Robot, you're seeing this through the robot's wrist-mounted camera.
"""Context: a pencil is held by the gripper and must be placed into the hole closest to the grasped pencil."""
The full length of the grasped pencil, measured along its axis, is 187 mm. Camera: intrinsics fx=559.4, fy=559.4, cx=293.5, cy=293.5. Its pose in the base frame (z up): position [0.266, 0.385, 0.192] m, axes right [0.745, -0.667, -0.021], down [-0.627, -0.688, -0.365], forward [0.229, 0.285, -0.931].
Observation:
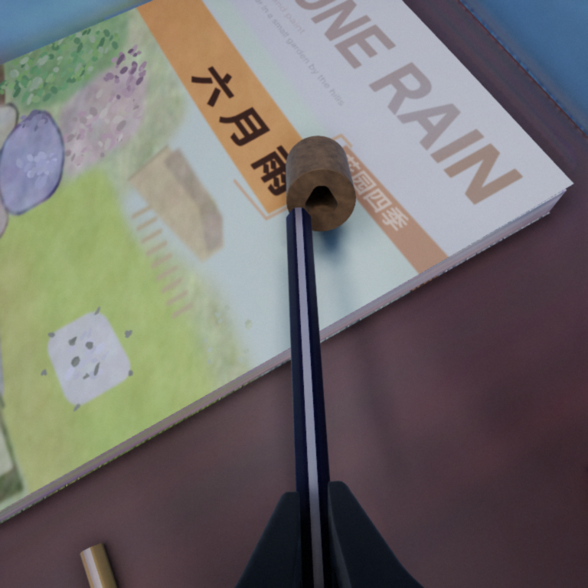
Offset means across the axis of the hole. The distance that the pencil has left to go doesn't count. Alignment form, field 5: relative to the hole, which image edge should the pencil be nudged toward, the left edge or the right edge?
Right edge
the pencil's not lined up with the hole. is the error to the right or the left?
to the left
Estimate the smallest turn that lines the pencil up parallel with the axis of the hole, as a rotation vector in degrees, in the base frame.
[-15, 12, 0]
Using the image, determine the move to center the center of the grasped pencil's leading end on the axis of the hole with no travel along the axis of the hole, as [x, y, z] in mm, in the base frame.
[5.4, -4.4, 0.1]
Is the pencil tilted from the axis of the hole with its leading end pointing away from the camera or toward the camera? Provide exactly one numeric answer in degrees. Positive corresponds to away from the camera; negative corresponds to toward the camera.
-19.0
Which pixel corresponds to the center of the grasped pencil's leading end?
x=298, y=216
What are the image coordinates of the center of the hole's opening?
x=321, y=201
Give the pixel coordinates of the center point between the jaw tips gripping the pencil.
x=313, y=512
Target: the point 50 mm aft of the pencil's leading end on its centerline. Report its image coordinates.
x=307, y=375
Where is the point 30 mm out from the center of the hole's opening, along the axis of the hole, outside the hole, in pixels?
x=328, y=255
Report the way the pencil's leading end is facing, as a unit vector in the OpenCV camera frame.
[-0.04, -0.82, 0.57]
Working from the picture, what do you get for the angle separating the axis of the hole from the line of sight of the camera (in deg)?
27.0°
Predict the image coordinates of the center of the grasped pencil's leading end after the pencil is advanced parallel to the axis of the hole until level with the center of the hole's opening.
x=297, y=203
